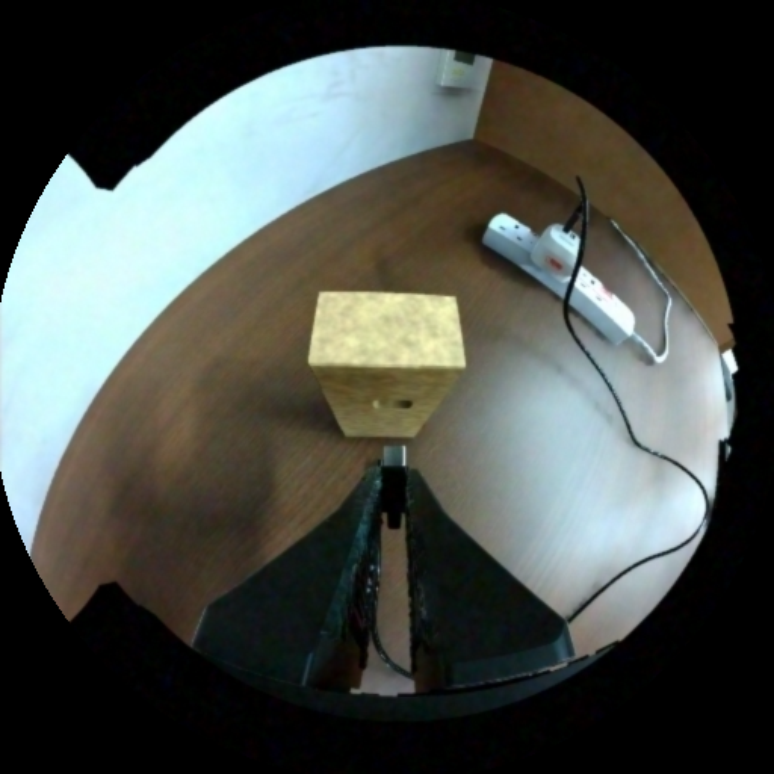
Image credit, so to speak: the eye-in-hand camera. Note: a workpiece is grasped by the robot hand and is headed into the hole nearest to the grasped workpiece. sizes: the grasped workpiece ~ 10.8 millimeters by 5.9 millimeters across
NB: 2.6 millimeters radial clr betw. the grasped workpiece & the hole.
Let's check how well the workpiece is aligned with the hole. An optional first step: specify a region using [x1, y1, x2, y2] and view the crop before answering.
[280, 300, 520, 540]
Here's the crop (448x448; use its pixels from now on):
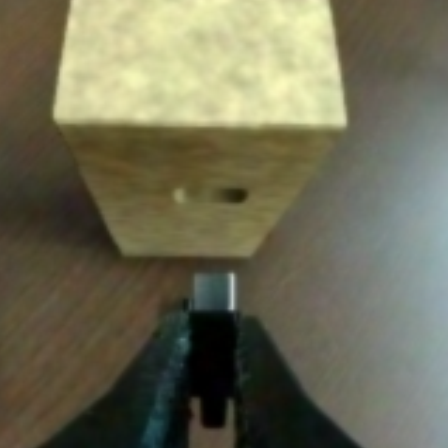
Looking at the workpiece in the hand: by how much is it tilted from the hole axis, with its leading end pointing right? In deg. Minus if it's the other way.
0.3
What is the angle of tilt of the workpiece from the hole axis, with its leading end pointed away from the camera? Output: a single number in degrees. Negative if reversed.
-5.6
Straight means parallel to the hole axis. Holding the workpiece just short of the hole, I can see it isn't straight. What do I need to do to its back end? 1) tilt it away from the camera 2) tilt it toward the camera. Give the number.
2
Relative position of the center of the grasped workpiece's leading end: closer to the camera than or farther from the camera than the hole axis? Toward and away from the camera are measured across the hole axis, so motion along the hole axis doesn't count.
Closer
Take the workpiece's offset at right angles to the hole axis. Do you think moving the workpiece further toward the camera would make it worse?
Yes
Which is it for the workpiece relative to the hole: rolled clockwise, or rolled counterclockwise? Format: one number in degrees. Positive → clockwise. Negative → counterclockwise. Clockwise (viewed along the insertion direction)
-15.4
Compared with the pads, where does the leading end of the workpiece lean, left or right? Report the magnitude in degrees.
0.1 deg left
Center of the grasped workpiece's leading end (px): [214, 273]
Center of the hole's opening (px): [211, 196]
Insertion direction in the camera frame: [0.00, -0.93, 0.36]
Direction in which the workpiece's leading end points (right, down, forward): [0.01, -0.96, 0.27]
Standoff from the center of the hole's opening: 18 mm
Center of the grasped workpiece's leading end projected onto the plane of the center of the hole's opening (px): [214, 191]
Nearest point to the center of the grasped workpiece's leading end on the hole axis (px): [211, 276]
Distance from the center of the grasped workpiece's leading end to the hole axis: 4 mm
